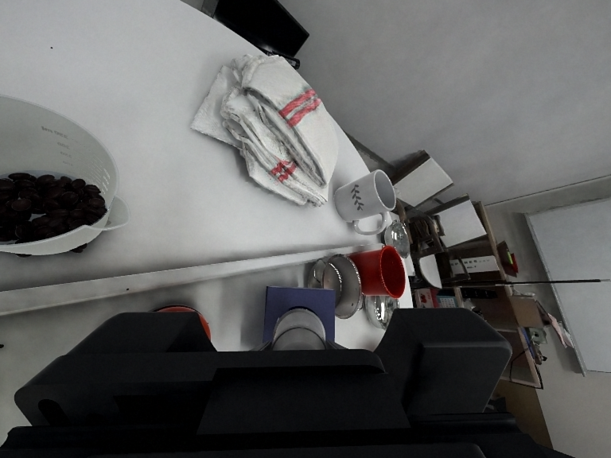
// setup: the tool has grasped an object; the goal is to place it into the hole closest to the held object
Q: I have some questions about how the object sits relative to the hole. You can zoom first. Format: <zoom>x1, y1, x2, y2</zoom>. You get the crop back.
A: <zoom>230, 260, 340, 370</zoom>
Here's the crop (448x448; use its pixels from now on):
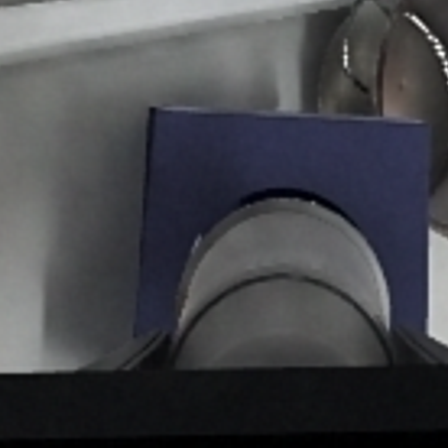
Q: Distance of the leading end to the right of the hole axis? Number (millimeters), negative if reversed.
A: 0
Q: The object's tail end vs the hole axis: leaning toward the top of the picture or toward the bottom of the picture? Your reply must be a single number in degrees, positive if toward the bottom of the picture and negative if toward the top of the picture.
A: 1
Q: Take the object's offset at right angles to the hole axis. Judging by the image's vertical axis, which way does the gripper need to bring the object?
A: Down
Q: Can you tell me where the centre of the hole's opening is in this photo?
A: (281, 292)
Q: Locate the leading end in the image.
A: (283, 310)
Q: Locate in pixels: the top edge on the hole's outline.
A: (282, 187)
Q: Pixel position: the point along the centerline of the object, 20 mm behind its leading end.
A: (282, 339)
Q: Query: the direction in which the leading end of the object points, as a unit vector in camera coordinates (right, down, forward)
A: [-0.03, 0.24, 0.97]
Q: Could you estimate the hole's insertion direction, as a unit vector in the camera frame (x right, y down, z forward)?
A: [-0.03, 0.25, 0.97]
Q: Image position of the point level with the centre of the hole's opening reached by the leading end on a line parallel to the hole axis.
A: (282, 276)
